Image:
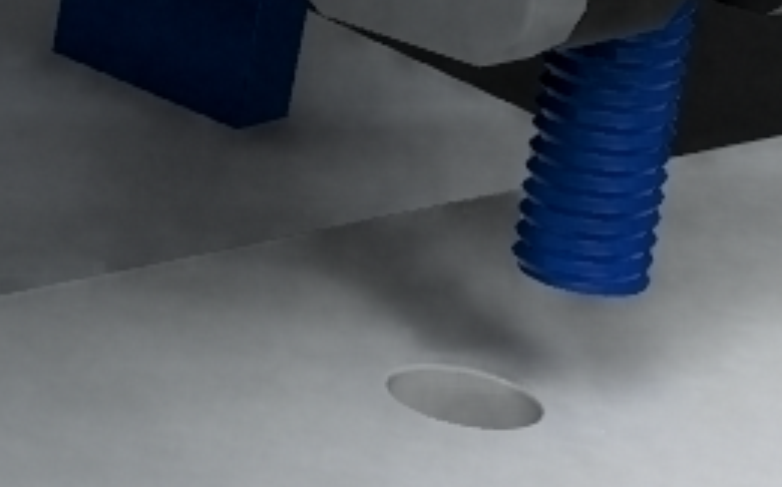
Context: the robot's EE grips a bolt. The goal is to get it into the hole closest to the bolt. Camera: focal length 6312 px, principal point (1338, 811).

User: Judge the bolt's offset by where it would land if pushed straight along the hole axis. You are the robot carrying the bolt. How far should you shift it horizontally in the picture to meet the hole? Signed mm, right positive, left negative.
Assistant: -5 mm
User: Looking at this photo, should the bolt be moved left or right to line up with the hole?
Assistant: It should be moved left.
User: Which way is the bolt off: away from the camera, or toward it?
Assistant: away
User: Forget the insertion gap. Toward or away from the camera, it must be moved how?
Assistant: Toward the camera
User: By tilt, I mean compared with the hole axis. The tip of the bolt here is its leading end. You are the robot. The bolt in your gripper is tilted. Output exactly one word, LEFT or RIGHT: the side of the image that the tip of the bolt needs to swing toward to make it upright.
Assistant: LEFT
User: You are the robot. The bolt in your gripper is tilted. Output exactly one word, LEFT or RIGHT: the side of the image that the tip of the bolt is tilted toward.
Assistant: RIGHT
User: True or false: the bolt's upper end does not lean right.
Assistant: true
